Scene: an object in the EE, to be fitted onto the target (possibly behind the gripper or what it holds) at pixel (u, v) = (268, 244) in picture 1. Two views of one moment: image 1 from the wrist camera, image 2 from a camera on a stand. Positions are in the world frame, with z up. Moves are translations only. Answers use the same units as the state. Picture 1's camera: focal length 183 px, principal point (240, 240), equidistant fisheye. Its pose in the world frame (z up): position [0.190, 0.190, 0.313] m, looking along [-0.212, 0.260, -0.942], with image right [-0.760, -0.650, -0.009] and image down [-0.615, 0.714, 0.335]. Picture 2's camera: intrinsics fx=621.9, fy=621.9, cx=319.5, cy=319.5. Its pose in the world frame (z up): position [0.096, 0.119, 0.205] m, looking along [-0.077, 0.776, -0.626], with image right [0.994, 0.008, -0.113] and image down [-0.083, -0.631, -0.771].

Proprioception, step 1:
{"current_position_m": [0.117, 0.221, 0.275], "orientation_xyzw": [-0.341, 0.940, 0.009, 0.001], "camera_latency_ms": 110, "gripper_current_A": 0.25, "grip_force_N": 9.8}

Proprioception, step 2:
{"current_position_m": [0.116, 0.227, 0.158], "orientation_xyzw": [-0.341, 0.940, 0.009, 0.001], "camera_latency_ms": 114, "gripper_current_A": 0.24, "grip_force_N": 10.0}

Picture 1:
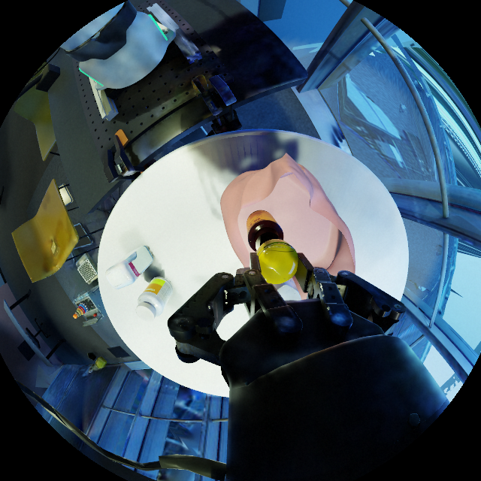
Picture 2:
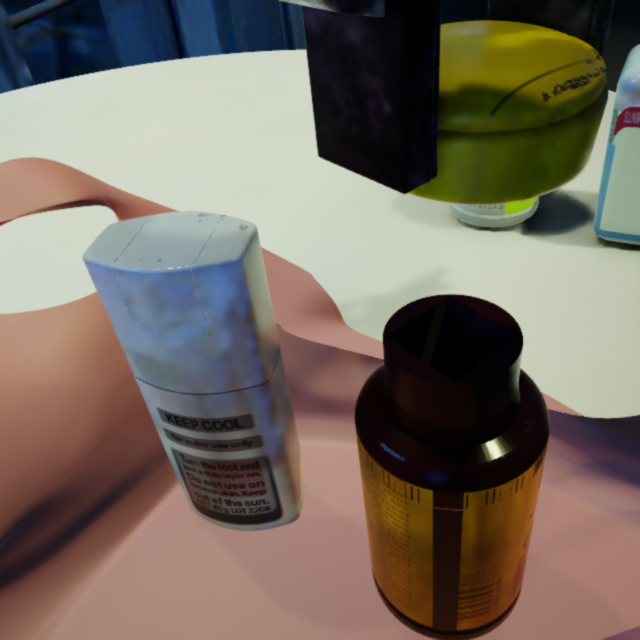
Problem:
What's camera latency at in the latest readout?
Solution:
114 ms

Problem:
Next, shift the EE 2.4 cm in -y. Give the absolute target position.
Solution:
[0.116, 0.203, 0.158]
